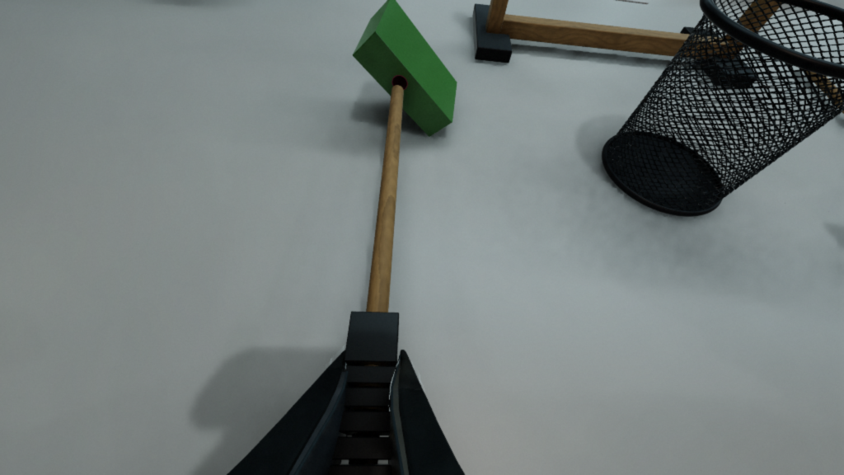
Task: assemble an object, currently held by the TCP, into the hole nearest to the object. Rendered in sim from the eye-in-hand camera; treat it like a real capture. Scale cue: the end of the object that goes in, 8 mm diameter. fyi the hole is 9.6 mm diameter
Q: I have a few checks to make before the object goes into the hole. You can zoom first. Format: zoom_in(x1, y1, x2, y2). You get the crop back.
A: zoom_in(370, 40, 470, 140)
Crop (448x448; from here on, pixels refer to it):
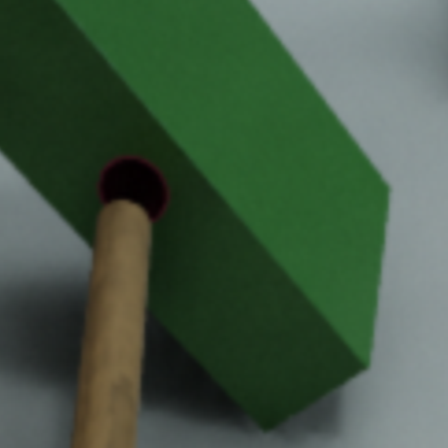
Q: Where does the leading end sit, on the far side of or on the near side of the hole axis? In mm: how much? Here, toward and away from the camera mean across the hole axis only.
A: far side, 3 mm
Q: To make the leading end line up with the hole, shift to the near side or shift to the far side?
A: near side
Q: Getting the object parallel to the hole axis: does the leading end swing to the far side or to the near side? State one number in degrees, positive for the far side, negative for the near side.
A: -5
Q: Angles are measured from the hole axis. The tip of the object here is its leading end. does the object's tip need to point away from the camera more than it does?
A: no
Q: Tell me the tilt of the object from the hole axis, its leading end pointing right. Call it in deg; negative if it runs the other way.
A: -6
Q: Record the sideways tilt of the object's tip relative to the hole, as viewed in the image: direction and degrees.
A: Left, 6°
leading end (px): (124, 223)
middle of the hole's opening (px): (133, 191)
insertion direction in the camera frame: [0.13, -0.83, 0.55]
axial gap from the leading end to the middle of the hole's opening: 4 mm
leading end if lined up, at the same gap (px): (129, 205)
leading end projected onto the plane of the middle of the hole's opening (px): (128, 209)
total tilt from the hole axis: 8°
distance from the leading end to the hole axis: 3 mm
